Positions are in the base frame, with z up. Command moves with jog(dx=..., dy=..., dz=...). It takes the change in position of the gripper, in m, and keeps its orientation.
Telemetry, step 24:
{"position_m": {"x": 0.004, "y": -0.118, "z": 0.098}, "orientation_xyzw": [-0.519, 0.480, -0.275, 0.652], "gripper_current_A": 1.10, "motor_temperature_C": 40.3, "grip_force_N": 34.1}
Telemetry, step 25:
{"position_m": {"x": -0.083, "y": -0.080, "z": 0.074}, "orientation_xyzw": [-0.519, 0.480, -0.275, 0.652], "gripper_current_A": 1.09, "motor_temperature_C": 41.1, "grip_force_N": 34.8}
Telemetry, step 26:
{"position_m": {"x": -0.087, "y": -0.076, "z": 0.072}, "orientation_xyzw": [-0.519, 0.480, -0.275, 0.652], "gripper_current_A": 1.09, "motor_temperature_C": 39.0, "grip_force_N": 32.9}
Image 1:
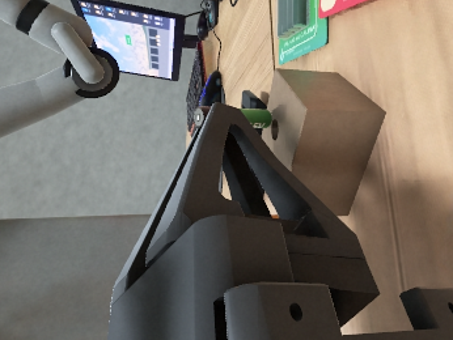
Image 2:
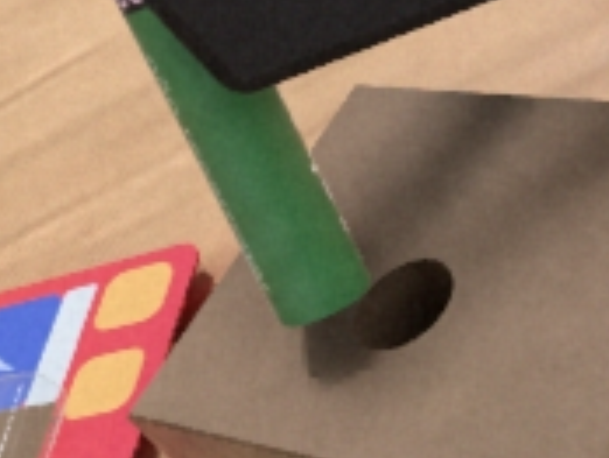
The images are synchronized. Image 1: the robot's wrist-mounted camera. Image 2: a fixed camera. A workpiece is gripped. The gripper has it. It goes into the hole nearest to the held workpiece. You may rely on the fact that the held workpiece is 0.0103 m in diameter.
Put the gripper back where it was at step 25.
jog(dx=0.004, dy=-0.004, dz=0.002)
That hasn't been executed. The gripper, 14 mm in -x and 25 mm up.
jog(dx=-0.014, dy=0.000, dz=0.025)
